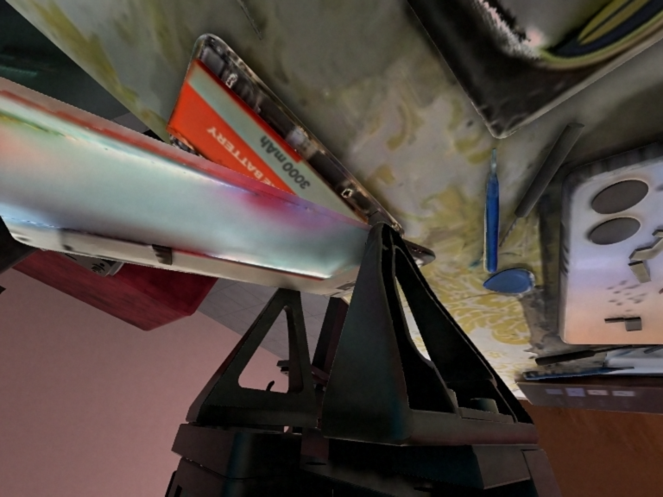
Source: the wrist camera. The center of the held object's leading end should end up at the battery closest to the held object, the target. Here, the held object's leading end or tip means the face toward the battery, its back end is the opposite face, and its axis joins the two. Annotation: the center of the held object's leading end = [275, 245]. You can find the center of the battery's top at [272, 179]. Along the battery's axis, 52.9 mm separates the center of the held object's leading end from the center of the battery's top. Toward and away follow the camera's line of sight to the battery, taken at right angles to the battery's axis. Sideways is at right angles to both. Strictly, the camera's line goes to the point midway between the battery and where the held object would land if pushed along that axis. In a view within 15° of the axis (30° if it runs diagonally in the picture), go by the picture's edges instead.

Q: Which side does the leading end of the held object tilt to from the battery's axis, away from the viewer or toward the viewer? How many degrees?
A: 1° toward

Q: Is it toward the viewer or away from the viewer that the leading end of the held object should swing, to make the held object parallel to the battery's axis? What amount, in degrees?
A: 1° away

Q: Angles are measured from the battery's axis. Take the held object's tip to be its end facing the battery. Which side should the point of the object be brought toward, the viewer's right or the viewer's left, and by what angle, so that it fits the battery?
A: The viewer's right, 24°

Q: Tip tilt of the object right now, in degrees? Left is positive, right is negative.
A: +24°

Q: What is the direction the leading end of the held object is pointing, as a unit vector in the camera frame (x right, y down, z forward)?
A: [-0.10, -0.87, 0.48]

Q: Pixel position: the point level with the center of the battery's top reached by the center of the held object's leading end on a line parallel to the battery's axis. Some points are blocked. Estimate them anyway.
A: [309, 185]
